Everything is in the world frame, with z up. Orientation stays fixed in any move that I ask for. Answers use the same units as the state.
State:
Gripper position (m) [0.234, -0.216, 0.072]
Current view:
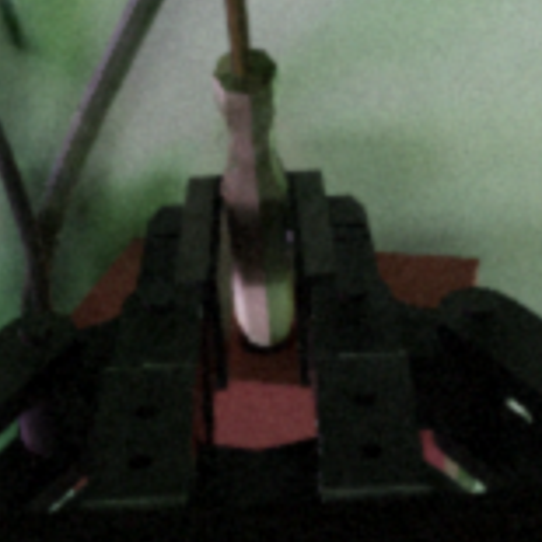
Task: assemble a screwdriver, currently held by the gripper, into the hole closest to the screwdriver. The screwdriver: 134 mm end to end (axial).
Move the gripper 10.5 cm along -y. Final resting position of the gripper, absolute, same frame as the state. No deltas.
[0.234, -0.321, 0.072]
